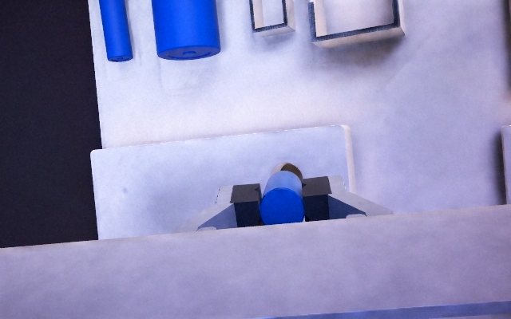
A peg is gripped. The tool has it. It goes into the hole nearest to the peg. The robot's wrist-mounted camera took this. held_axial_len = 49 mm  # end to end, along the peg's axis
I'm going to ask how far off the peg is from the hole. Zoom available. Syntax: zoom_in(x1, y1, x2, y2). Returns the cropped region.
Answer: zoom_in(190, 60, 400, 270)
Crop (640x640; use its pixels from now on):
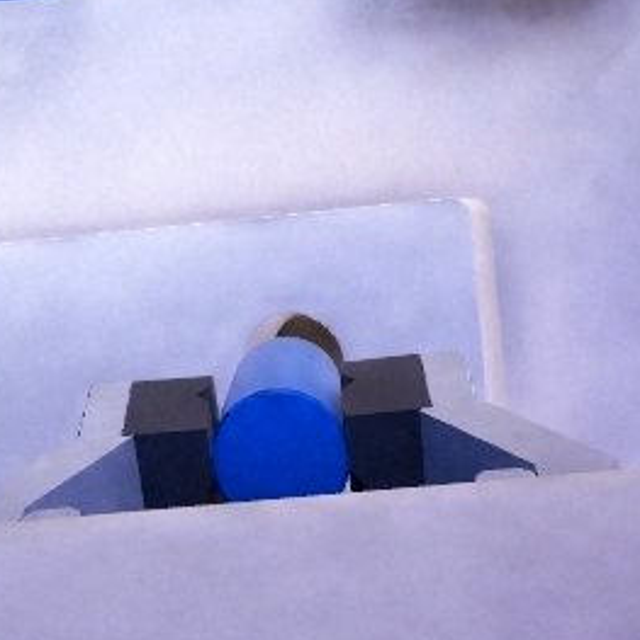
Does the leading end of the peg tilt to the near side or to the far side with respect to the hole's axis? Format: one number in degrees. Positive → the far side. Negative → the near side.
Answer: 17
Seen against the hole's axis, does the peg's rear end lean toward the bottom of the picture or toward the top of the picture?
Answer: Down
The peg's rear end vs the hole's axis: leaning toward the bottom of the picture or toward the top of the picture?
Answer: Down
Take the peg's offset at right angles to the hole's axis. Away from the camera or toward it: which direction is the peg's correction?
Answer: Away from the camera.
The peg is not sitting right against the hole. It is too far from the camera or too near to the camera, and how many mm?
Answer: Too near to the camera, by 7.2 mm.
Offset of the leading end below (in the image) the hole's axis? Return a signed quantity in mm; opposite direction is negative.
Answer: 3.2
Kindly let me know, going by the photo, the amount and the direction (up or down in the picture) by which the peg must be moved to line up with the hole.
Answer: Up, 3.2 mm
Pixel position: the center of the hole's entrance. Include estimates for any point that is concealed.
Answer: [292, 366]
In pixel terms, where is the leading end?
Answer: [286, 390]
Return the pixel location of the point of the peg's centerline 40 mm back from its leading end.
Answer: [281, 443]
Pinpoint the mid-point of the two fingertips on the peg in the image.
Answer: [281, 416]
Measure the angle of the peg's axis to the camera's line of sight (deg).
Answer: 9 degrees
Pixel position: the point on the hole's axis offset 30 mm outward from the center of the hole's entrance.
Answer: [221, 386]
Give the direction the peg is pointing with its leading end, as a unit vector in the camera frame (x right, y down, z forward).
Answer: [0.07, -0.10, 0.99]
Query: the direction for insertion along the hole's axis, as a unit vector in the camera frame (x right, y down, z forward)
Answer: [0.39, -0.05, 0.92]
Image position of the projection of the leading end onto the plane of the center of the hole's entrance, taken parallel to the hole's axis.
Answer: [338, 373]
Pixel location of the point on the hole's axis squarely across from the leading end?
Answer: [235, 382]
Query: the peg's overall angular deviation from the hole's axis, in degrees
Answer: 19 degrees
